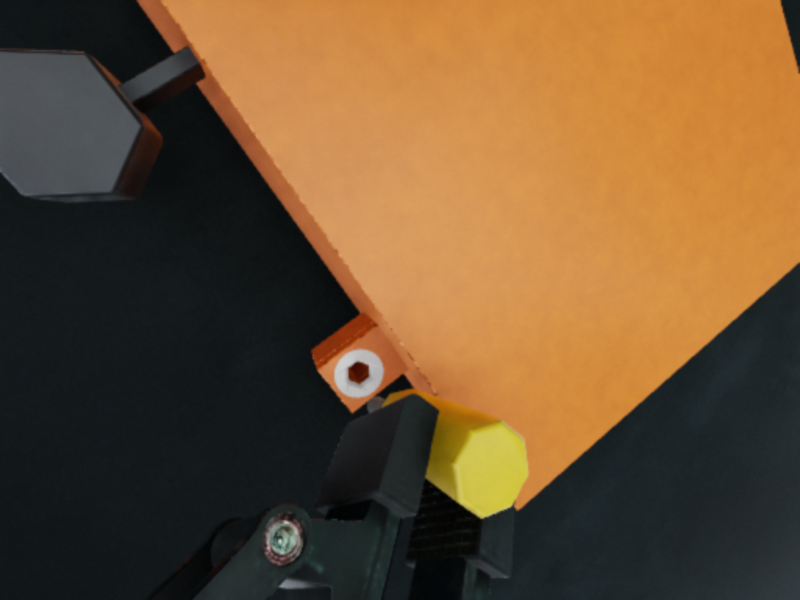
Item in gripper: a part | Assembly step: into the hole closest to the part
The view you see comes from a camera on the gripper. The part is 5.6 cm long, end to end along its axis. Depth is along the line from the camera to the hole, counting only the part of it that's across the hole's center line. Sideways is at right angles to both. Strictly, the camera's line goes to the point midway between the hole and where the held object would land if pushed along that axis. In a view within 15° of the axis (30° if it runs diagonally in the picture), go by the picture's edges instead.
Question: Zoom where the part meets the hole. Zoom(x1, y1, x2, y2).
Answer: zoom(280, 290, 440, 450)
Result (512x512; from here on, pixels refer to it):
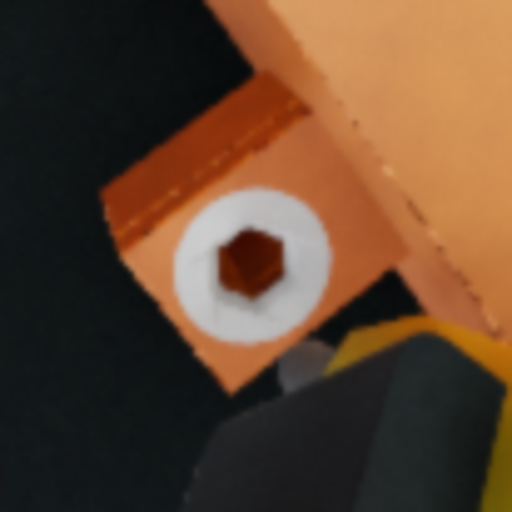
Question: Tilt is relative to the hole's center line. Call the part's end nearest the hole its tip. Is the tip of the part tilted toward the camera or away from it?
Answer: away
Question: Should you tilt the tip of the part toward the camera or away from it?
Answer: toward
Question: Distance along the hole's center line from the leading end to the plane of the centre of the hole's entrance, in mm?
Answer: 11.1 mm
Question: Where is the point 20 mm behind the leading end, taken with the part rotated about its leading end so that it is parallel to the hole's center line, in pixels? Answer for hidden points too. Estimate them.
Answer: (352, 468)
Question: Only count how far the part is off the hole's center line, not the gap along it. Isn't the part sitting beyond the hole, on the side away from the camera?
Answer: Yes
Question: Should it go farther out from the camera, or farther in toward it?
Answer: Farther in toward the camera, 4.7 mm.
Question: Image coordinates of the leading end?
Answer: (290, 360)
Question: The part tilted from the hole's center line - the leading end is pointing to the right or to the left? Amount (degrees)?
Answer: 12° left
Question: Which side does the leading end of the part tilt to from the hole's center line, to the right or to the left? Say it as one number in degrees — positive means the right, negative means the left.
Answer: -12
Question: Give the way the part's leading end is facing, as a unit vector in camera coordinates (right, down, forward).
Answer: [-0.40, 0.04, 0.91]
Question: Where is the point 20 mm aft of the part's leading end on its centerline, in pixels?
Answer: (383, 411)
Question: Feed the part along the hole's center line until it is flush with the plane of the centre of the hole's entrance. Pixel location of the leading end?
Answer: (264, 314)
